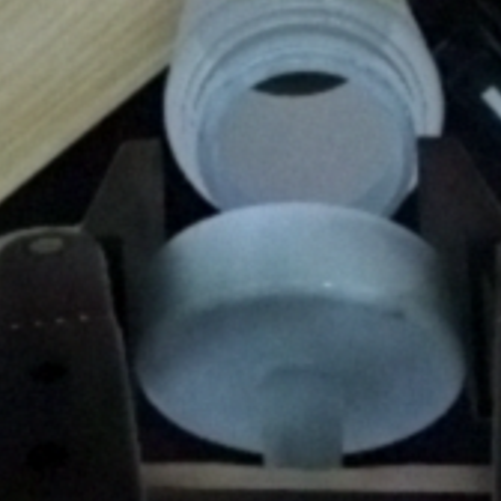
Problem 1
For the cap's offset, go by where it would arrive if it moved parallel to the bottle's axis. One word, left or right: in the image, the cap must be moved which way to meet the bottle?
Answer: right
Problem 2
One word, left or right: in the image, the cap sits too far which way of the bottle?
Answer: left
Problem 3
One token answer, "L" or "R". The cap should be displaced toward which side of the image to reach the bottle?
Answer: R
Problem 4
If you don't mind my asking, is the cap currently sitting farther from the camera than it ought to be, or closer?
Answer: farther
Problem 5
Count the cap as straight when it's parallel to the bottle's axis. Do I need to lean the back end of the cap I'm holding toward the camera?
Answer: Yes.
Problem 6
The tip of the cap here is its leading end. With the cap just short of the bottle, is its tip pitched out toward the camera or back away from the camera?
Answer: Out toward the camera
